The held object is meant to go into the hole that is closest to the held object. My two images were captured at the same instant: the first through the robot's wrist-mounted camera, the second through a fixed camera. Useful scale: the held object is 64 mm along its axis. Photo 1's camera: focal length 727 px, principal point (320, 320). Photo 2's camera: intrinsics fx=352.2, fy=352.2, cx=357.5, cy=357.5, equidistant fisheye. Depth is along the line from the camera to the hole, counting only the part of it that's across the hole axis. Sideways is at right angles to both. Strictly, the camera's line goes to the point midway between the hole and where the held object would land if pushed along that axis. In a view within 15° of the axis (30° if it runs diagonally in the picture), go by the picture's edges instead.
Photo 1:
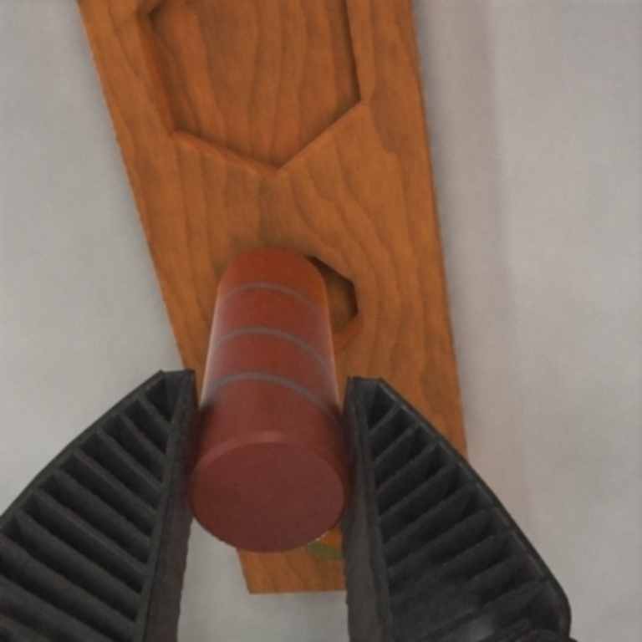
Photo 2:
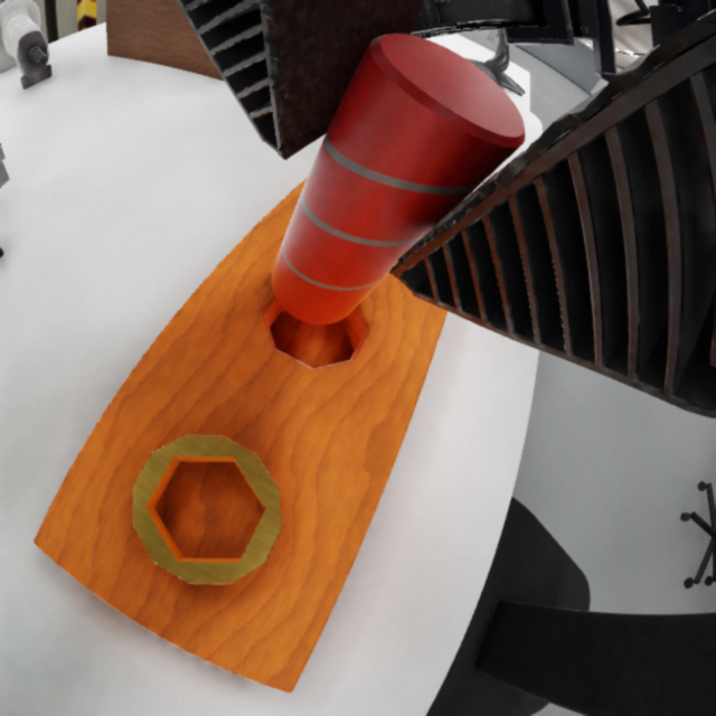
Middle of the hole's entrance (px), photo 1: (303, 312)
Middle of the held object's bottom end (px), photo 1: (272, 295)
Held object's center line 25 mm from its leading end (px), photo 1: (271, 356)
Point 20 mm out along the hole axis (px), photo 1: (287, 352)
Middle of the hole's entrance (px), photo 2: (318, 319)
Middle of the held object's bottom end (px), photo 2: (315, 283)
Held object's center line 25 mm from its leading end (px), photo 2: (349, 230)
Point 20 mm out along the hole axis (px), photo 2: (335, 270)
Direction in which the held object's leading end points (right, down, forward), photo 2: [-0.37, 0.25, 0.89]
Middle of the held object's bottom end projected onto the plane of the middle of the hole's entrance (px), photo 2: (312, 293)
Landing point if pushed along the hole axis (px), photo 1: (276, 287)

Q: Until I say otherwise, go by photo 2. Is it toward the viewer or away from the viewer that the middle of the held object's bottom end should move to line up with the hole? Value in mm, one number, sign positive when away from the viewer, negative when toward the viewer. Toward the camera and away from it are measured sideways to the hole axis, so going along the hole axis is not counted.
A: -7.7

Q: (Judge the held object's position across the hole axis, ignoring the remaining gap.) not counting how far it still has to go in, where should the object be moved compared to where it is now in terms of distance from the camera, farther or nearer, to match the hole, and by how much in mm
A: nearer, 7.7 mm

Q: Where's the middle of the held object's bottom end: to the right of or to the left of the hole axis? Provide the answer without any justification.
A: Left

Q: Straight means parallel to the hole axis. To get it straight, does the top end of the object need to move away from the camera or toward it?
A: Away

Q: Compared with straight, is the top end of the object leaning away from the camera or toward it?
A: Toward

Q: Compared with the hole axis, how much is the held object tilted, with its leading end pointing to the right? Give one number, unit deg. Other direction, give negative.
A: -8

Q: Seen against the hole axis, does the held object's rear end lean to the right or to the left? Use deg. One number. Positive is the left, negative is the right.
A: -8

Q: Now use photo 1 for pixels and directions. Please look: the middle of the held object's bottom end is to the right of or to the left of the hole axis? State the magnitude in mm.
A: 7.9 mm left

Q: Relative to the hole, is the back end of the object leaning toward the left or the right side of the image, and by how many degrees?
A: Toward the right side, 12 degrees

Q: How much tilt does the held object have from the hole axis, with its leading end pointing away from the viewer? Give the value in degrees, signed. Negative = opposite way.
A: -1
